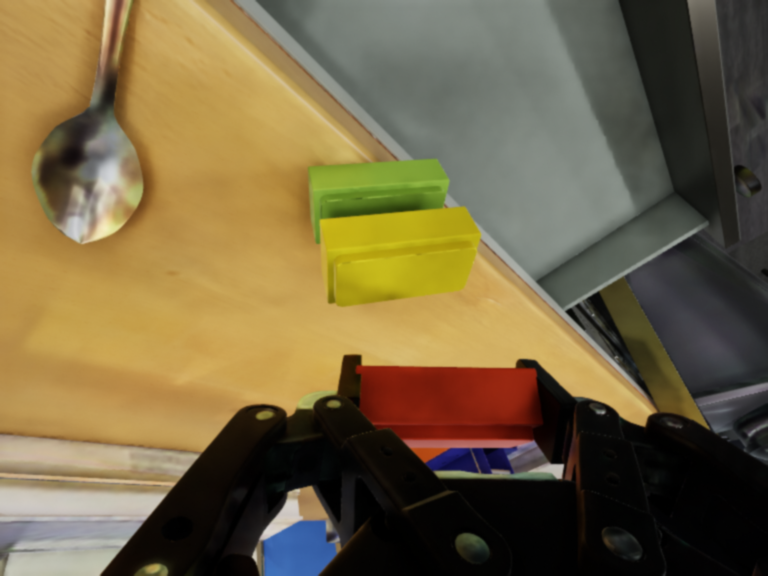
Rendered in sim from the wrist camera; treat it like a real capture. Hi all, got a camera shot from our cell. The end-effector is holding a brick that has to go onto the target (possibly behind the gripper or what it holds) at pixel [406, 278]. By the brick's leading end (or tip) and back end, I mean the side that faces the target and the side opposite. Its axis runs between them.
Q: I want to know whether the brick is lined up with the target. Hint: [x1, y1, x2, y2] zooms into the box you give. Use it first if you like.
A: [270, 200, 570, 500]
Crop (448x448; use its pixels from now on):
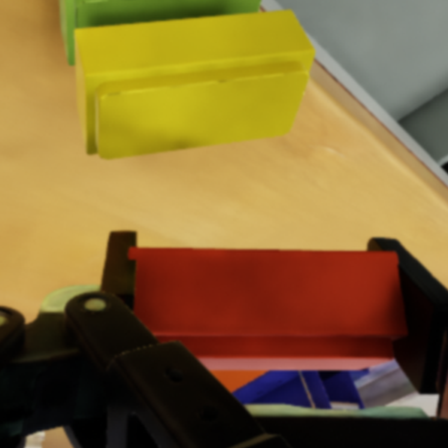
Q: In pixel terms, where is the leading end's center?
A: [252, 265]
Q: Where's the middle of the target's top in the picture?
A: [203, 117]
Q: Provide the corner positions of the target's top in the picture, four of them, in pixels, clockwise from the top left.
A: [97, 95], [313, 70], [290, 135], [97, 162]
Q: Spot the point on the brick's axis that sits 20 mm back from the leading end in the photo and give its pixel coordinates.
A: [257, 347]
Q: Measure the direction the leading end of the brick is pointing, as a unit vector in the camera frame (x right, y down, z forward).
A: [0.00, -0.89, 0.45]
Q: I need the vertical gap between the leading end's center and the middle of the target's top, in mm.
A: 38.9 mm
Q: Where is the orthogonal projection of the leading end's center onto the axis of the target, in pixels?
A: [248, 236]
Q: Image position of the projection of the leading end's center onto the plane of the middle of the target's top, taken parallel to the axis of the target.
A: [209, 150]
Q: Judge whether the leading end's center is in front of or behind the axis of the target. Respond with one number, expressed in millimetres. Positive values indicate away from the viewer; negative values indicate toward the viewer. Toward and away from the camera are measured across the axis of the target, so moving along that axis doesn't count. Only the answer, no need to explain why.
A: 15.6
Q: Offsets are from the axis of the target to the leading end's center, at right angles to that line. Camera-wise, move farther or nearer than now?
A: Nearer
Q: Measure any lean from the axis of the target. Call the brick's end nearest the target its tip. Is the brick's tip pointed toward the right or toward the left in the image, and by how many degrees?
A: Toward the right, 17°
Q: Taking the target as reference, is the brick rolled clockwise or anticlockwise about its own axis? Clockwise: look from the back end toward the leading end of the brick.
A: anticlockwise
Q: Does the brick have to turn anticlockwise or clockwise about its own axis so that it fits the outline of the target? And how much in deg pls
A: clockwise, 2°
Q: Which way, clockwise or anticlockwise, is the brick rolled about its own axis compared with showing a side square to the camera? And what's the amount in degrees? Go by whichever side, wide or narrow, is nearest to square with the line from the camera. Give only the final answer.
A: clockwise, 12°
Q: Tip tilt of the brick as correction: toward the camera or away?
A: As correction, the tip should be tilted 10° away from the camera.
